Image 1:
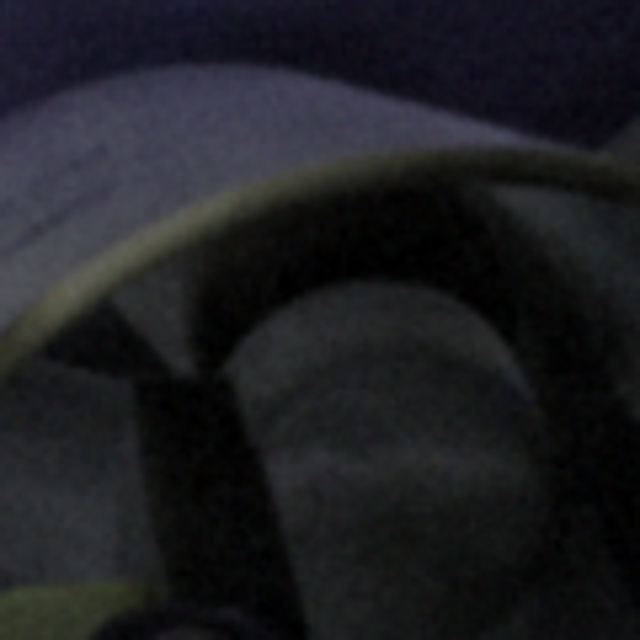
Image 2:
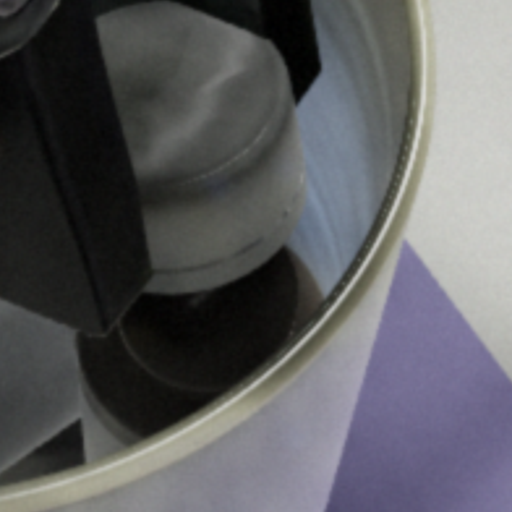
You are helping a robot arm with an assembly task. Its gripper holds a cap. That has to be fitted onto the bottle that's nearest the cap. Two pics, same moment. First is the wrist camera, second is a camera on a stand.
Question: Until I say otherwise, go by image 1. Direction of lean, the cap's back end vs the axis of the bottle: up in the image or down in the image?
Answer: down
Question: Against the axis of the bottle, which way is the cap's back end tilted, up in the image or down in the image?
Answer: down
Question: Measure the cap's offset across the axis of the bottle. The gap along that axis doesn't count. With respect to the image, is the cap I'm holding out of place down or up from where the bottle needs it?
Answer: down
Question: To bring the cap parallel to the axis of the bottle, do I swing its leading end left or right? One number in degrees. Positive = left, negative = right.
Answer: +3
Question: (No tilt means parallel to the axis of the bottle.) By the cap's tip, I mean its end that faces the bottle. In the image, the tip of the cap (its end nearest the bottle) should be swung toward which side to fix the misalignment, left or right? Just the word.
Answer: left
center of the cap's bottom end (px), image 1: (363, 431)
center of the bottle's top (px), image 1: (385, 340)
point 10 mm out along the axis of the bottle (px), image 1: (420, 364)
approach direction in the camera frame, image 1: [-0.07, -0.26, 0.96]
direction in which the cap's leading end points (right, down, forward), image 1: [-0.01, -0.47, 0.88]
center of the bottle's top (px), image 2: (208, 289)
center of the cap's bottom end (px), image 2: (183, 193)
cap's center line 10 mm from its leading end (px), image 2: (165, 119)
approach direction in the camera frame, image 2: [-0.19, 0.43, 0.88]
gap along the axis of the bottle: 8 mm
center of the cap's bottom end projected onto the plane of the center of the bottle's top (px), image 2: (181, 237)
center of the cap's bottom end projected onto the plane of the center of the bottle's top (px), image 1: (337, 409)
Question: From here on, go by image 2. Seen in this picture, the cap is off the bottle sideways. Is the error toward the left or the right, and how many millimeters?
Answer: Toward the left, 3 mm
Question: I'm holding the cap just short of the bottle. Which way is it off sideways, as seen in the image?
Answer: Left.
